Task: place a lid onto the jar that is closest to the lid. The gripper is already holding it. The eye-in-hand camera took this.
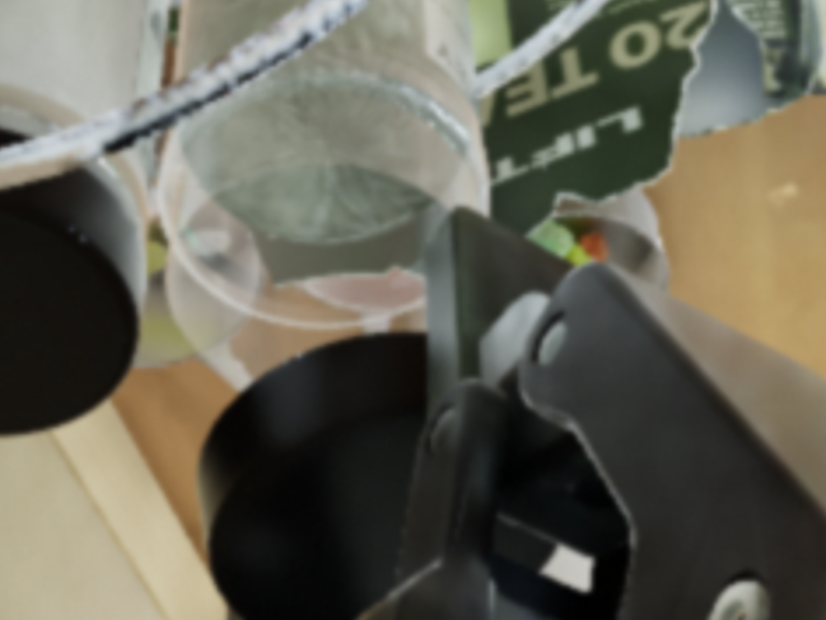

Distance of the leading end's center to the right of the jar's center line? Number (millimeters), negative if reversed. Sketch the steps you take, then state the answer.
Leading end at (374, 464), jar at (324, 214)
Gap along the axis ≈ 33.2 mm
Pushed straight on, it lands at (370, 281)
Its miss has a component of 45.0 px to the right
Scale that way ≈ 7.42 px/mm
Offset = 45.0 / 7.42 = 6.1 mm
So: 6.1
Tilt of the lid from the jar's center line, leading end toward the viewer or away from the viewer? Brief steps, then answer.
Leading end at (374, 464)
10 mm back along its center line: (389, 524)
If it were straight, that would be at (376, 528)
The difference has a component of 2.2 px toward the viewer
At about 5.14 px/mm, that's 2.2 / 5.14 = 0.4 mm
Its tail end leans asin(0.4 / 10) = 2° that way, so its leading end points away from the viewer
So: Away
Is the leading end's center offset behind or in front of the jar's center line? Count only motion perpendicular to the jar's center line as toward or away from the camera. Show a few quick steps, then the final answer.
Leading end at (374, 464), jar at (324, 214)
Gap along the axis ≈ 33.2 mm
Pushed straight on, it lands at (370, 281)
Its miss has a component of 66.8 px away from the viewer
Scale that way ≈ 5.62 px/mm
Offset = 66.8 / 5.62 = 11.9 mm
So: Behind
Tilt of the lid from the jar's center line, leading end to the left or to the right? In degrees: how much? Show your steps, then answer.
Leading end at (374, 464)
10 mm back along its center line: (389, 524)
If it were straight, that would be at (376, 528)
The difference has a component of 13.8 px to the right
At about 8.32 px/mm, that's 13.8 / 8.32 = 1.7 mm
Its tail end leans asin(1.7 / 10) = 10° that way, so its leading end points to the left
So: 10° left
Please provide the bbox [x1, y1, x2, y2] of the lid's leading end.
[195, 329, 548, 578]
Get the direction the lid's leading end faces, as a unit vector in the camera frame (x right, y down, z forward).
[-0.18, -0.74, 0.65]
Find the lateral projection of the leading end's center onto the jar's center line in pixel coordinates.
(323, 399)
